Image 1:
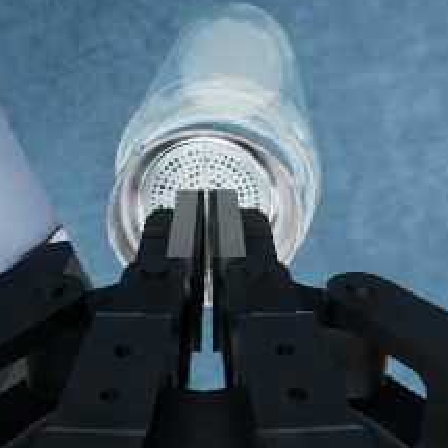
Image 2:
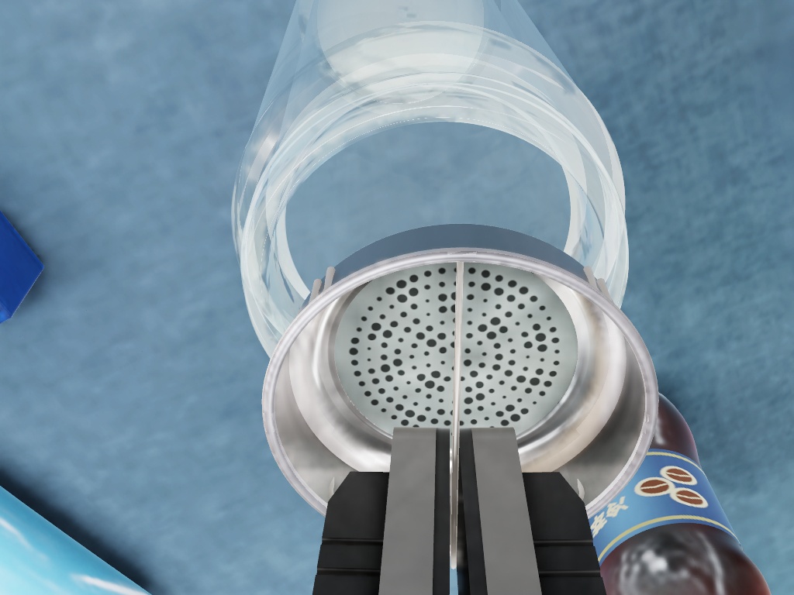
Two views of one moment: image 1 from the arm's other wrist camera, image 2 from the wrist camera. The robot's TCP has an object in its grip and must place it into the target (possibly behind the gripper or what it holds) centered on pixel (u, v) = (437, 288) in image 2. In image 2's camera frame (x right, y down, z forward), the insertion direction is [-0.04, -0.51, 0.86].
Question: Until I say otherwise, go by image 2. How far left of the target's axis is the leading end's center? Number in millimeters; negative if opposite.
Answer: -1.0

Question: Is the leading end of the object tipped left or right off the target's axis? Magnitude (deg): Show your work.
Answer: Leading end at [454, 356]
10 mm back along its center line: [456, 399]
If it were straight, that would be at [461, 397]
The difference has a component of 4.8 px left
At about 7.36 px/mm, that's 4.8 / 7.36 = 0.7 mm
Its back end leans asin(0.7 / 10) = 4° that way, so its leading end points right
Answer: Right, 4°

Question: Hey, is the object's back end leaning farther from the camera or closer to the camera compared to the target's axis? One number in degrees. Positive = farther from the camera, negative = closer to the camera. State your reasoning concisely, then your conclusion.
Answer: If it were straight, the object would be seen about 35° from end-on
It's seen about 36° from end-on
Its back end leans 36 - 35 = 1° farther from the camera, so its leading end points closer to the camera
Answer: 1

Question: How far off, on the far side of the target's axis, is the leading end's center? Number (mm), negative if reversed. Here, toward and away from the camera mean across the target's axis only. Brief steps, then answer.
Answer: Image 2: leading end at [454, 356], target at [437, 288]
Image 1: leading end at [205, 200], target at [214, 204]
Let g be the gap along the axis, d the offset away from image 2's camera, and s the offset to the right in image 2
s ≈ 1.0 mm
In image 2 it looks 10.2 mm out along the axis: 0.5 g + 0.86 d - 0.01 s = 10.2
In image 1 it looks -0.8 mm out along the axis: 0.43 g - 0.87 d + 0.25 s = -0.8
Solving: g = 9.9 mm, d = 6.1 mm
Answer: 6.1
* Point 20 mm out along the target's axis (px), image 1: [209, 235]
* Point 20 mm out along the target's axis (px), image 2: [448, 363]
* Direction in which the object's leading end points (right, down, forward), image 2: [0.03, -0.53, 0.85]
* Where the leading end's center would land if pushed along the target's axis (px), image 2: [448, 320]
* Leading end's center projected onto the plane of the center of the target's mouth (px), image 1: [207, 186]

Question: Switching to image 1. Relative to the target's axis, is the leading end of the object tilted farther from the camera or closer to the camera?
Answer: Farther
